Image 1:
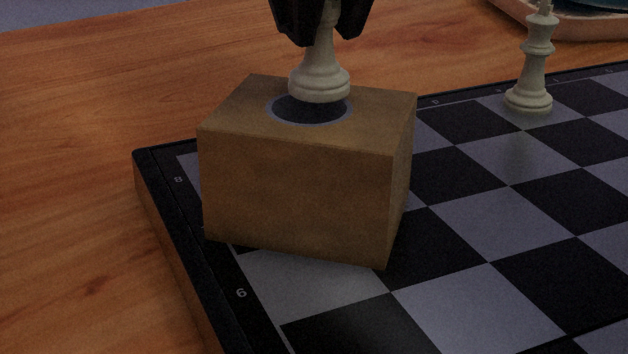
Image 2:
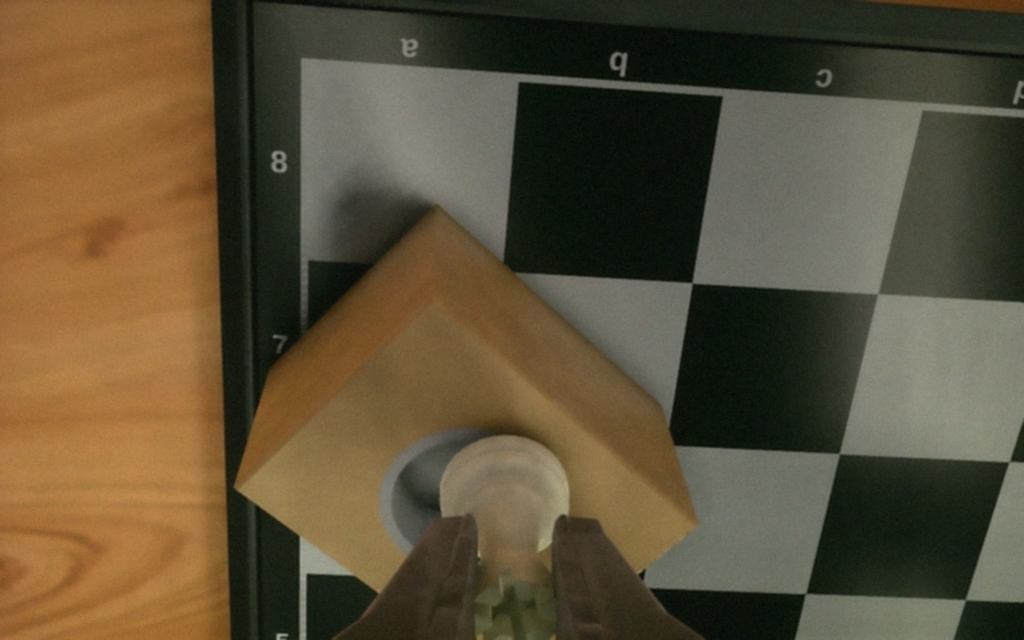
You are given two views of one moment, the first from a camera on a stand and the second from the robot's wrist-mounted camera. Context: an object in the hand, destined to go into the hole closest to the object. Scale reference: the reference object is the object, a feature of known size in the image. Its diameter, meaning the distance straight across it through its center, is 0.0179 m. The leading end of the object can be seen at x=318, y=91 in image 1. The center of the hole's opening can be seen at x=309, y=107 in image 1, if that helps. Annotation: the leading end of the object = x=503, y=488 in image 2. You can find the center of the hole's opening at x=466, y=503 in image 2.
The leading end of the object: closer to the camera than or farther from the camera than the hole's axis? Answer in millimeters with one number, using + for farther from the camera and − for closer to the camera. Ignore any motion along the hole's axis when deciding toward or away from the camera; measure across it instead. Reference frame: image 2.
-4
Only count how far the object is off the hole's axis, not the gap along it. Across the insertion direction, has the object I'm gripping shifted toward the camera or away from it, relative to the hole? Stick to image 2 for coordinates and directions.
It has shifted toward the camera.
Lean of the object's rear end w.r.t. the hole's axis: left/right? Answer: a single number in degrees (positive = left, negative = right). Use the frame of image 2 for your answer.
0
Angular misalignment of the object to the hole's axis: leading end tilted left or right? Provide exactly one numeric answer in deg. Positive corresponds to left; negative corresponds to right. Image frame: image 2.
0
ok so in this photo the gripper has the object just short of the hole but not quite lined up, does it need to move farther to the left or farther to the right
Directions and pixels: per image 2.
farther to the left
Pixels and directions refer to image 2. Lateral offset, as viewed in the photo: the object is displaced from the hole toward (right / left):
Right
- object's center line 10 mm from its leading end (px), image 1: x=319, y=58
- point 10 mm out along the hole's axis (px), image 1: x=309, y=74
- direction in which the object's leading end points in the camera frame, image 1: [-0.02, 0.87, 0.49]
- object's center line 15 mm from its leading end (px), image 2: x=509, y=554
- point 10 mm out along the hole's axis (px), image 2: x=466, y=545
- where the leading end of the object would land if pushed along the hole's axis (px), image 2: x=503, y=478
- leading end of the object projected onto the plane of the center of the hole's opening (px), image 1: x=318, y=99
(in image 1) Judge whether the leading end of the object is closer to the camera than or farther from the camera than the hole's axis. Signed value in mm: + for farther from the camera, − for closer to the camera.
6
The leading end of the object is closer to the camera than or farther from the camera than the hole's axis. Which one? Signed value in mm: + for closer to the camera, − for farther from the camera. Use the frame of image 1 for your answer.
-6
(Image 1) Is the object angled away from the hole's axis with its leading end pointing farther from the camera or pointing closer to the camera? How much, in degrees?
0 degrees
